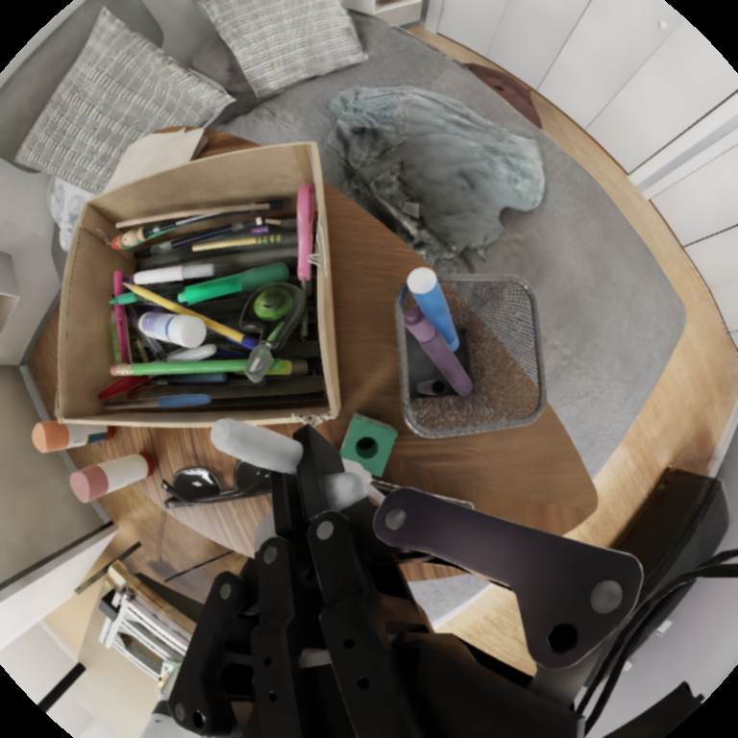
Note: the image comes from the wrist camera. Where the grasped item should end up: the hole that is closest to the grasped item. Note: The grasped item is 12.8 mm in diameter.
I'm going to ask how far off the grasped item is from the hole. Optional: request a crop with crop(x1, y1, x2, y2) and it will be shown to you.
crop(320, 410, 420, 510)
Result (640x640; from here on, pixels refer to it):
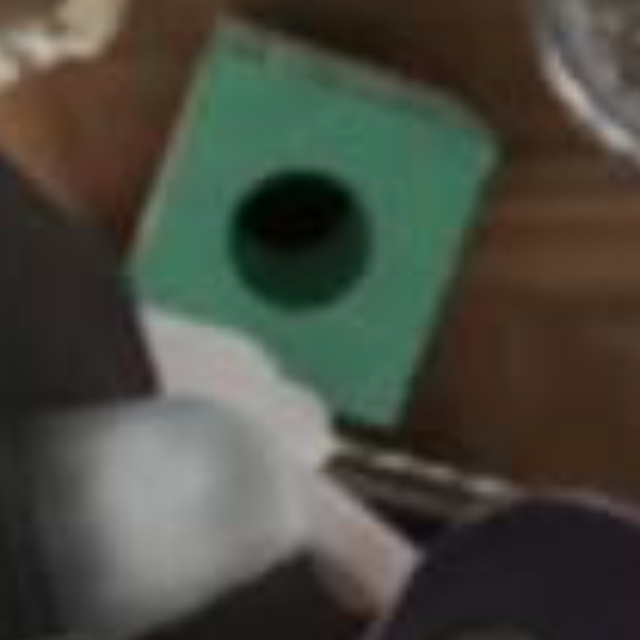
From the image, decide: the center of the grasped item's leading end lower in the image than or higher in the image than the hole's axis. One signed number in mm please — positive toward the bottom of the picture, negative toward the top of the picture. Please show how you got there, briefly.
Leading end at (325, 446), hole at (300, 241)
Gap along the axis ≈ 71.9 mm
Pushed straight in, it lands at (295, 280)
Its miss has a component of 39.9 px toward the bottom of the picture
Scale that way ≈ 8.28 px/mm
Offset = 39.9 / 8.28 = 4.8 mm
Answer: +4.8
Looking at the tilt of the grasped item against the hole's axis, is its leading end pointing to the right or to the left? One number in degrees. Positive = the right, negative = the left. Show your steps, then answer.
Leading end at (325, 446)
10 mm back along its center line: (282, 434)
If it were straight, that would be at (332, 480)
The difference has a component of 48.9 px to the left
At about 12.61 px/mm, that's 48.9 / 12.61 = 3.9 mm
Its rear end leans asin(3.9 / 10) = 23° that way, so its leading end points to the right
Answer: +23
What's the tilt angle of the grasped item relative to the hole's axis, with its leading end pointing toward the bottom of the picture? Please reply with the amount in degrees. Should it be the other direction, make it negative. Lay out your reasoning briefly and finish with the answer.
Leading end at (325, 446)
10 mm back along its center line: (282, 434)
If it were straight, that would be at (332, 480)
The difference has a component of 40.8 px toward the top of the picture
At about 11.88 px/mm, that's 40.8 / 11.88 = 3.4 mm
Its rear end leans asin(3.4 / 10) = 20° that way, so its leading end points toward the bottom of the picture
Answer: +20
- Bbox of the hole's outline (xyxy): [227, 170, 372, 310]
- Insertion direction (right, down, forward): [-0.04, 0.06, 1.00]
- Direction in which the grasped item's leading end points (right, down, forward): [0.35, 0.40, 0.85]
